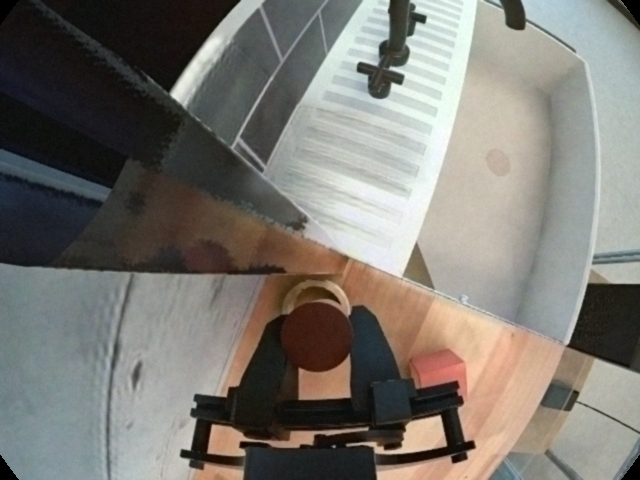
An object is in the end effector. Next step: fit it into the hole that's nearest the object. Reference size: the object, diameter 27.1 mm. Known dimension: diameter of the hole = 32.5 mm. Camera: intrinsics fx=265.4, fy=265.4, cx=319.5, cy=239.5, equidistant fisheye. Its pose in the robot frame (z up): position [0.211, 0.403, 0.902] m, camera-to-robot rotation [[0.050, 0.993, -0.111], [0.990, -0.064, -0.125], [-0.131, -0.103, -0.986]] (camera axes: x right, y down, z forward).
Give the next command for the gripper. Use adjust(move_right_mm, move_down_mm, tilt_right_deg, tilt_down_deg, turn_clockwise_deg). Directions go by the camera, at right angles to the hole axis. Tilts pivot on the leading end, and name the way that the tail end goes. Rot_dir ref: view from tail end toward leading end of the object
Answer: adjust(-6.9, -3.5, -3, 6, 0)
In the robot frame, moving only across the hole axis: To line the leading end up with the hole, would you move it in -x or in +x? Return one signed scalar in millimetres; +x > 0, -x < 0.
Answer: -3.8
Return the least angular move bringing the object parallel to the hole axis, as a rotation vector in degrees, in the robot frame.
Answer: [4, 5, 0]
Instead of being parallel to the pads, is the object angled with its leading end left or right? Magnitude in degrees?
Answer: left, 0.2 deg
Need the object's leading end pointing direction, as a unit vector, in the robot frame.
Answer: [0.09, -0.06, -0.99]
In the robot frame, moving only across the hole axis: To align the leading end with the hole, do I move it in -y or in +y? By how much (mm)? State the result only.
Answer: -y, 6.7 mm
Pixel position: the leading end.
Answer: [324, 323]
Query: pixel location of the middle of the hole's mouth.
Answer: [314, 313]
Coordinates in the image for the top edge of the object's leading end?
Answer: [324, 298]
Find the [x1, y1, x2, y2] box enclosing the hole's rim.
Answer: [287, 286, 342, 339]
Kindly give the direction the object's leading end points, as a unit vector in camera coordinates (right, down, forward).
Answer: [0.07, 0.20, 0.98]
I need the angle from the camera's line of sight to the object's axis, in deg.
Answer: 7.1 deg
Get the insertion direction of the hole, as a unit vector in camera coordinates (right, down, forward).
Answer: [0.13, 0.10, 0.99]
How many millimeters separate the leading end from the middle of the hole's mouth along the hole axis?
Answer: Hard to tell when looking along the axis: probably 2 to 19 mm. A look from the side would help.
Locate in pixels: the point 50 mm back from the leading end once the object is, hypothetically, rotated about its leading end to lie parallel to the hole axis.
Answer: [308, 349]
